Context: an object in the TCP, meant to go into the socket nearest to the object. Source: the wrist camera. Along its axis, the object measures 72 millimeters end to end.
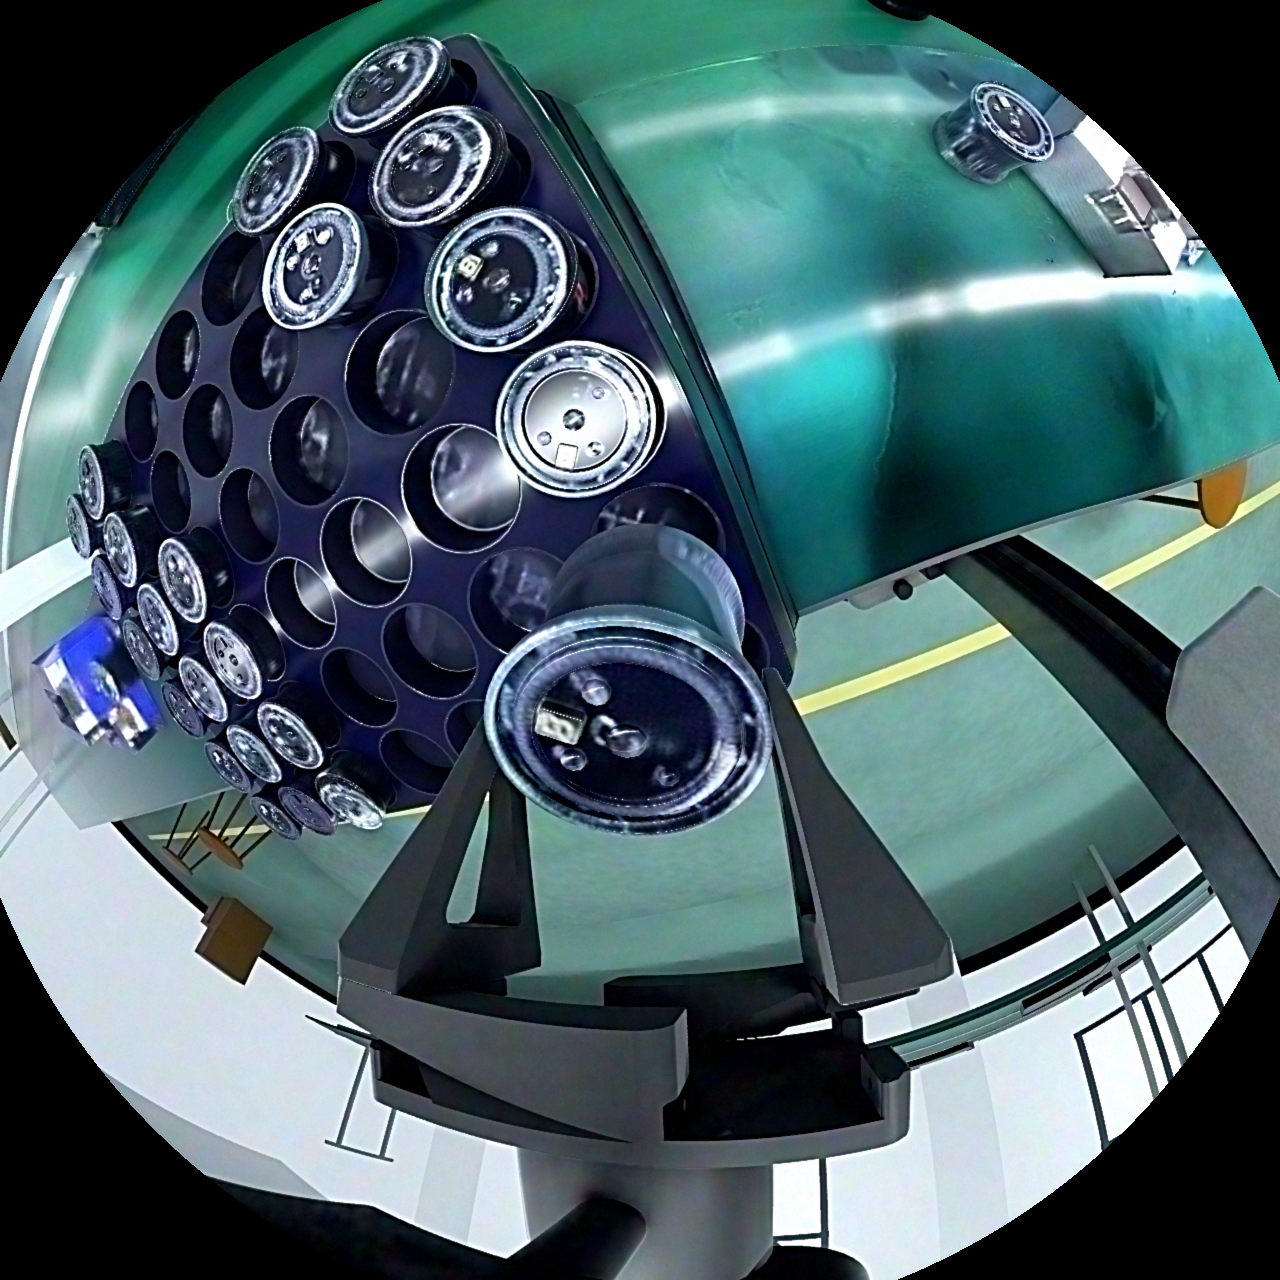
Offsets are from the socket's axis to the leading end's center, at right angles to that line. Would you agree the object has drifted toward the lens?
Yes
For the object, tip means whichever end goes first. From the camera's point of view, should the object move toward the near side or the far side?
Toward the far side.
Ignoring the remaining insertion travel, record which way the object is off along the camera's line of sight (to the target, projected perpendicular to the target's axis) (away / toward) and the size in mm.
Toward, 5 mm
